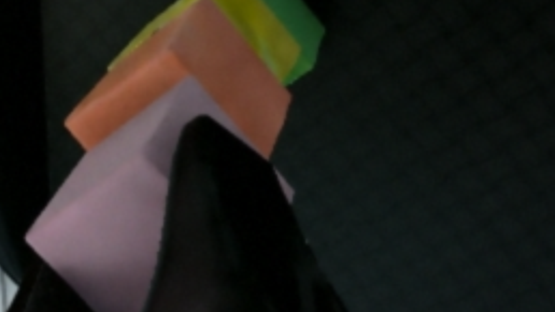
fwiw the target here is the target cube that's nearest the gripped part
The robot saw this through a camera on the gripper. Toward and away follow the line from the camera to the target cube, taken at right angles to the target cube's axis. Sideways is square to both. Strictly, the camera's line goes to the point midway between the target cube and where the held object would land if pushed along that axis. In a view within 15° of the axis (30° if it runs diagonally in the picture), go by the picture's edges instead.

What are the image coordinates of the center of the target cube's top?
(161, 144)

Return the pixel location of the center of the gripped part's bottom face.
(186, 171)

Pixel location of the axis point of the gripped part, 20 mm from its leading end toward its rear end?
(161, 222)

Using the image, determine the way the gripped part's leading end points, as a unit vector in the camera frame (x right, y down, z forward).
[0.30, -0.42, 0.86]

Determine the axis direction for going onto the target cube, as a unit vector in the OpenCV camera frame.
[0.32, -0.41, 0.86]

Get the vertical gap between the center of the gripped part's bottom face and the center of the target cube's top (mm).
3

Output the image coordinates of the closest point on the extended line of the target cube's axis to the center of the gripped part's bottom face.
(158, 149)

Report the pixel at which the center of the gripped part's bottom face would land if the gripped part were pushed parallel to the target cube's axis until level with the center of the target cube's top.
(189, 165)

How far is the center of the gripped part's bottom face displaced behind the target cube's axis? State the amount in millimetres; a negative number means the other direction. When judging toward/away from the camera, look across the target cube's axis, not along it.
+1

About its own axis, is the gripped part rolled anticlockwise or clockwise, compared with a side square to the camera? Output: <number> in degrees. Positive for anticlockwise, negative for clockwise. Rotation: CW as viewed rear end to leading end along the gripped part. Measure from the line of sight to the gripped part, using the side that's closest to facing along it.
-25

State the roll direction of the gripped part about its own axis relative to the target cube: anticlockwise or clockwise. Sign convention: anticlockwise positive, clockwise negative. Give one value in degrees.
+1
